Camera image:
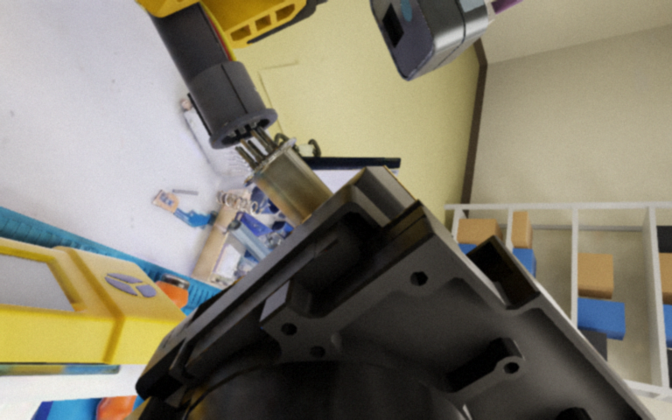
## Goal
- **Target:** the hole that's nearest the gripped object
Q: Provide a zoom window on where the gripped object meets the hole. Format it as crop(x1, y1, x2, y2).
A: crop(150, 90, 330, 270)
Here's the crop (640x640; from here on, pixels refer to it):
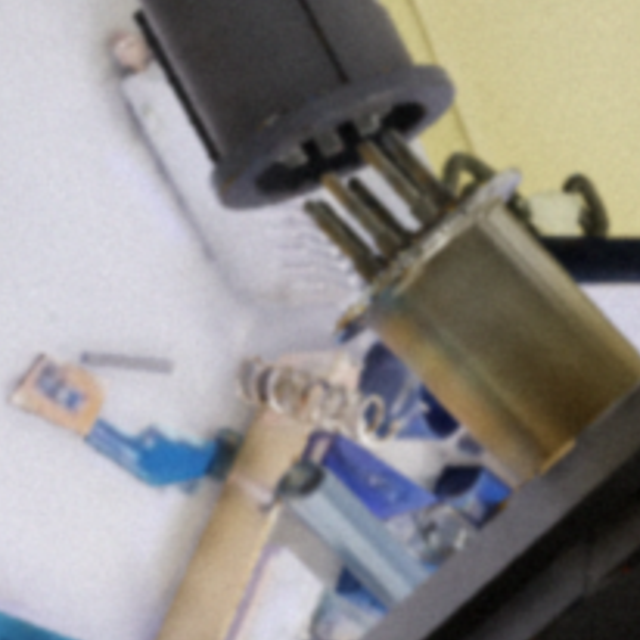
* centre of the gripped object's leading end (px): (346, 168)
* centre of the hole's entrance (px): (340, 149)
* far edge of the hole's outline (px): (349, 167)
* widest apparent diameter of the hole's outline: 187 px
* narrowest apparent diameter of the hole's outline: 42 px
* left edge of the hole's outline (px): (255, 190)
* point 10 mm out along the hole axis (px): (382, 227)
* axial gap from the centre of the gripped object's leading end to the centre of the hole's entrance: 2.7 mm
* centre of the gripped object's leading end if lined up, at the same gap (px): (351, 170)
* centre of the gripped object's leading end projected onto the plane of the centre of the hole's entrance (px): (334, 147)

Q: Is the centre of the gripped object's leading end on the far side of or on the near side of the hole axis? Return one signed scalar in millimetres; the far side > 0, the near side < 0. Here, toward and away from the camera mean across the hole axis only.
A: -2.3

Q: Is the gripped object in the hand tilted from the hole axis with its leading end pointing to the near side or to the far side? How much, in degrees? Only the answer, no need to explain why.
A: 1.0° to the near side

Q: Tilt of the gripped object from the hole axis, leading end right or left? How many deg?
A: 15.6° left

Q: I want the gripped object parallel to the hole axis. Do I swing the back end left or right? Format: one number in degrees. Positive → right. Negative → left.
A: -15.6
